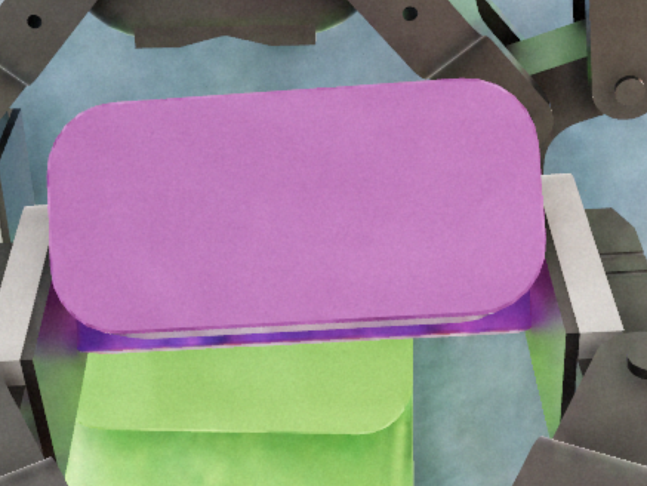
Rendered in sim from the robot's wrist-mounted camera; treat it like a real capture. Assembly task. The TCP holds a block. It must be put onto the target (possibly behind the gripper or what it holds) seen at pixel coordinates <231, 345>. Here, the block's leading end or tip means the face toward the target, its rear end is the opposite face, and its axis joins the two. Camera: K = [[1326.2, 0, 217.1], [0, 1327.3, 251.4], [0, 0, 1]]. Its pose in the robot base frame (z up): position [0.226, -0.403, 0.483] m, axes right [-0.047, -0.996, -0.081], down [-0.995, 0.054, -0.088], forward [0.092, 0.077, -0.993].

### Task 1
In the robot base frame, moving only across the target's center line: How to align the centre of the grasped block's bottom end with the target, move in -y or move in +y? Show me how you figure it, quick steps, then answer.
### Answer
Move right ≈ -11.9 mm, along [-0.05, -1.00, 0.00]
Move down in the image ≈ 15.8 mm, along [-1.00, 0.05, 0.00]
y: -11.9 × -1.0 + 15.8 × 0.05 = 12.7 mm
Final answer: +y
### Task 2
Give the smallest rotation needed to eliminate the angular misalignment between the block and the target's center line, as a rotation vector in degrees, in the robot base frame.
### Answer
[1, 0, 0]
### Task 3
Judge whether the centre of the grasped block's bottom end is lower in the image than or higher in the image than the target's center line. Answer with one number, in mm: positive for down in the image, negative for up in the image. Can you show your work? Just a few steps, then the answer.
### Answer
Leading end at (299, 240), target at (231, 345)
Gap along the axis ≈ 18.5 mm
Pushed straight on, it lands at (302, 250)
Its miss has a component of 94.0 px up in the image
Scale that way ≈ 5.96 px/mm
Offset = 94.0 / 5.96 = 15.8 mm
Final answer: -15.8
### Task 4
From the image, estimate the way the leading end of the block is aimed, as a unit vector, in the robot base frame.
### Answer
[0.00, -0.01, -1.00]
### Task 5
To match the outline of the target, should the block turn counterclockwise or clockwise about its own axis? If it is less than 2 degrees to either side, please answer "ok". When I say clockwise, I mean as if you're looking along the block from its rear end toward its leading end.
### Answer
Clockwise
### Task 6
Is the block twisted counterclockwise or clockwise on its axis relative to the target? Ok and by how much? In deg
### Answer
Counterclockwise, 4 degrees
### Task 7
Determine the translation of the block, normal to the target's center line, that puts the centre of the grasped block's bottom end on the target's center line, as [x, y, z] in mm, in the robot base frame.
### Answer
[-15.2, 12.6, 0.0]
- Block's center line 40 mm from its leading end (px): (289, 209)
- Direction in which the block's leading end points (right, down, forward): [0.09, 0.09, 0.99]
